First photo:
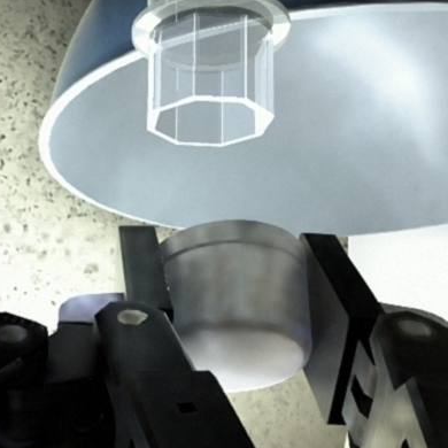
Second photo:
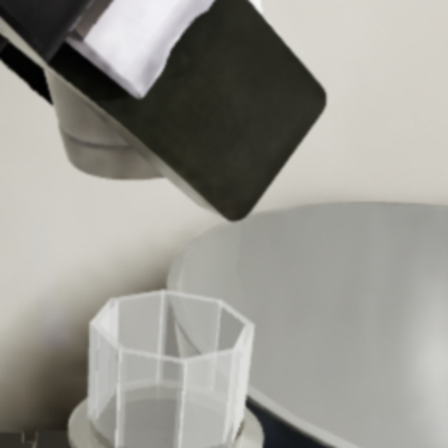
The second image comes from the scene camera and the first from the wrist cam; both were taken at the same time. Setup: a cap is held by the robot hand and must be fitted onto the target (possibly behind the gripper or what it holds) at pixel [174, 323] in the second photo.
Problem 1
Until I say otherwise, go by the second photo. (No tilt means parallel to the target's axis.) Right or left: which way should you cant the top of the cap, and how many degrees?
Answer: Right, 16 degrees

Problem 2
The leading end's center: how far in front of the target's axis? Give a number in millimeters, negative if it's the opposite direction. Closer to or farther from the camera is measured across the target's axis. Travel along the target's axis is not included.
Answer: -2.6

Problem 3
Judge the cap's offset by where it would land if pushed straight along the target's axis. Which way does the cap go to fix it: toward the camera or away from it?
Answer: Toward the camera, 2.6 mm.

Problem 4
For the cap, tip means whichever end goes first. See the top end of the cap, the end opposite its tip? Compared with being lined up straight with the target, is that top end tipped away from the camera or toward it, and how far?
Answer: Toward the camera, 10 degrees.

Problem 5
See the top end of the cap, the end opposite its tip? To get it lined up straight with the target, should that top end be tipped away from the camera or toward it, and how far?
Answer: Away from the camera, 10 degrees.

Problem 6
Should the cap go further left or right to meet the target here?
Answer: right

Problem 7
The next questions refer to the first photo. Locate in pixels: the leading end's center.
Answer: (224, 264)

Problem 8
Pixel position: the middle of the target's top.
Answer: (208, 123)

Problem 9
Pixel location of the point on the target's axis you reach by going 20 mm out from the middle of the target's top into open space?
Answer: (207, 216)

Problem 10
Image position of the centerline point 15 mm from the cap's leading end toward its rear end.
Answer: (229, 330)

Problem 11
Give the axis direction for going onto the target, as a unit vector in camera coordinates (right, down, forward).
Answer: [0.04, -0.98, 0.18]

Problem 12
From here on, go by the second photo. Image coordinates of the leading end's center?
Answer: (172, 129)

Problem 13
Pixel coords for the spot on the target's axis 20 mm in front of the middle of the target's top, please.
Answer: (183, 203)

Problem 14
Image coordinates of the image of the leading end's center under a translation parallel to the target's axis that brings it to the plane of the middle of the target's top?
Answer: (159, 315)

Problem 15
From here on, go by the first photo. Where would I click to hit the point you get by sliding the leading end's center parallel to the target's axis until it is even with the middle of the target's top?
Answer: (225, 122)

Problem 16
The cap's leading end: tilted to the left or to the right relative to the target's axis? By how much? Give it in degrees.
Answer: 3° left

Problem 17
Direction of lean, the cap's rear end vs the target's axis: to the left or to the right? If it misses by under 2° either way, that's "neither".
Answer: Right
